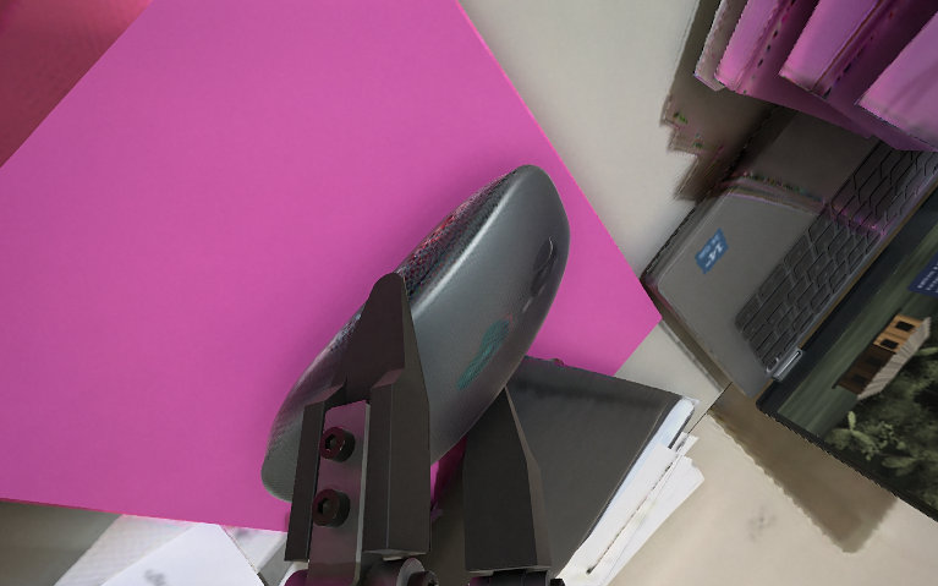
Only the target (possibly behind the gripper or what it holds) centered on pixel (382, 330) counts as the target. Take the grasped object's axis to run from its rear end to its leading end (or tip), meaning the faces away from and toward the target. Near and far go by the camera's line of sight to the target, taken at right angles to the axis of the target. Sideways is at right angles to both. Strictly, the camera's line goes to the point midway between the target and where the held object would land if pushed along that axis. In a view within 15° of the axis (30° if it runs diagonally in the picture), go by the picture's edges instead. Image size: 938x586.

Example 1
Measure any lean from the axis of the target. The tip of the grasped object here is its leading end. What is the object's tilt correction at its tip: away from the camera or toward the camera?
The tip needs 5° away from the camera.
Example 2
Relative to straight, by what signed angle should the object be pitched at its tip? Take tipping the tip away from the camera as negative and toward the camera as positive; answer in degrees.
-5°
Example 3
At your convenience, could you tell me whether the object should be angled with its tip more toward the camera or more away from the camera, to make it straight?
Away
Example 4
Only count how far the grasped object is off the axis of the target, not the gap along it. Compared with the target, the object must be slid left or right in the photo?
Left
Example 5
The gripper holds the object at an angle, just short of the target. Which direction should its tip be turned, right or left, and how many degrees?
Right, 4 degrees
